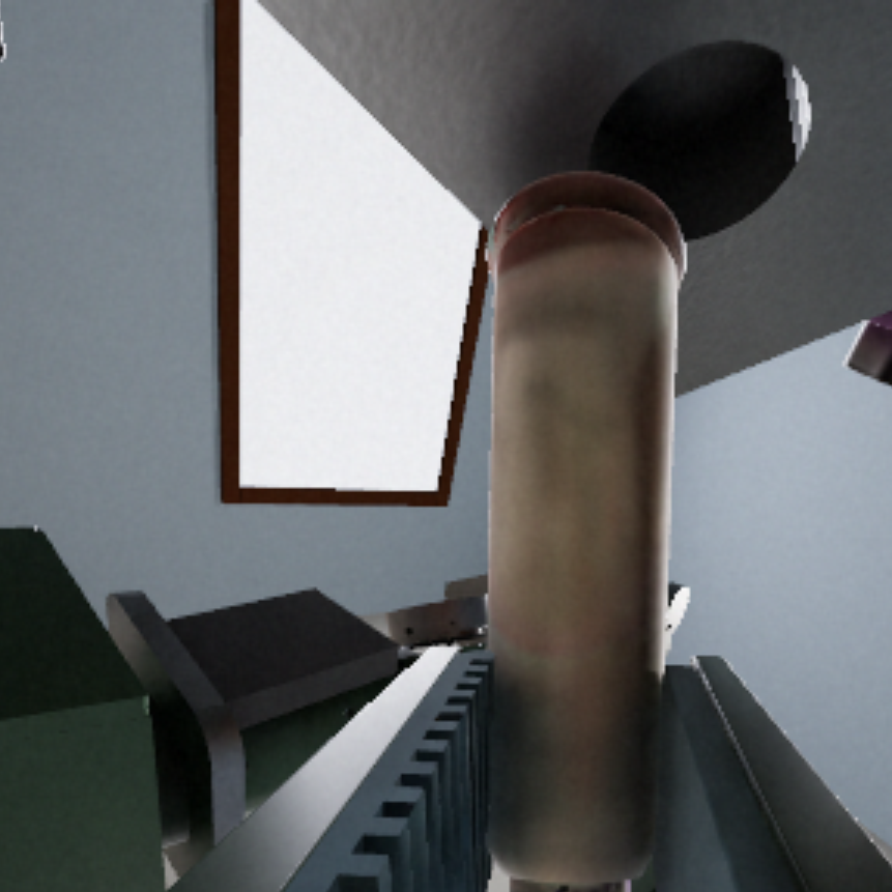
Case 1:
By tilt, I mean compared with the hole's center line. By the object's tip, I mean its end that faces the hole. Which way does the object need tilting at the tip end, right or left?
Left

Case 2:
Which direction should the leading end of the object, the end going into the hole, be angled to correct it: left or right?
left

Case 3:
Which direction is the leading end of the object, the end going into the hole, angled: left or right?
right

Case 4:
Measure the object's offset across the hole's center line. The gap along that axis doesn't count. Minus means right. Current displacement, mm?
13.8 mm

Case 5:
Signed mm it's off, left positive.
13.8 mm
